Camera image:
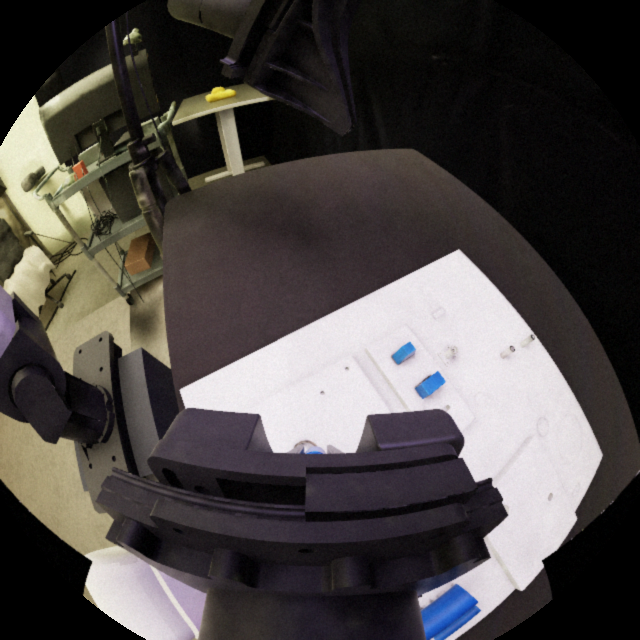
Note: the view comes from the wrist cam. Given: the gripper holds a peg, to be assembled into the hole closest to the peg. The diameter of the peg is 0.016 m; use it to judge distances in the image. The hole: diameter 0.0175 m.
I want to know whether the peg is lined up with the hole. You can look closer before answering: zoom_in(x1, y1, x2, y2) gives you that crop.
zoom_in(280, 410, 380, 510)
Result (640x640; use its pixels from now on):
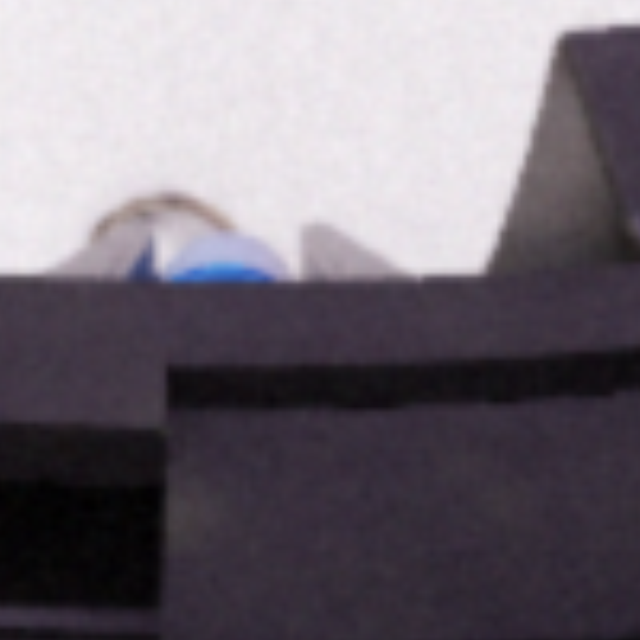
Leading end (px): (227, 299)
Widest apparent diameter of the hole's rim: 145 px
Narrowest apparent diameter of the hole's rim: 137 px
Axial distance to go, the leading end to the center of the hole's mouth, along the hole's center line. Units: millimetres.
Unclear when looking along the axis: about 11 to 33 mm. A look from the side would help.
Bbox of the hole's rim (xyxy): [93, 209, 237, 347]
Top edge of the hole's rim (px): (166, 208)
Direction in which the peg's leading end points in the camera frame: [-0.01, 0.43, 0.90]
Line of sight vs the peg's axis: 6 degrees
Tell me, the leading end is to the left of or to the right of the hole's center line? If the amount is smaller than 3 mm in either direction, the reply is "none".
Right
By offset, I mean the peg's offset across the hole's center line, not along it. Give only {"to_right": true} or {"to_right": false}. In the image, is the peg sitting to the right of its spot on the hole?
{"to_right": true}
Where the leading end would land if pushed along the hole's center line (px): (227, 296)
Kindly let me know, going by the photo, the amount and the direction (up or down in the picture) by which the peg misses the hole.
Down, 2.3 mm
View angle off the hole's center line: 2 degrees
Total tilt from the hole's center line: 5 degrees
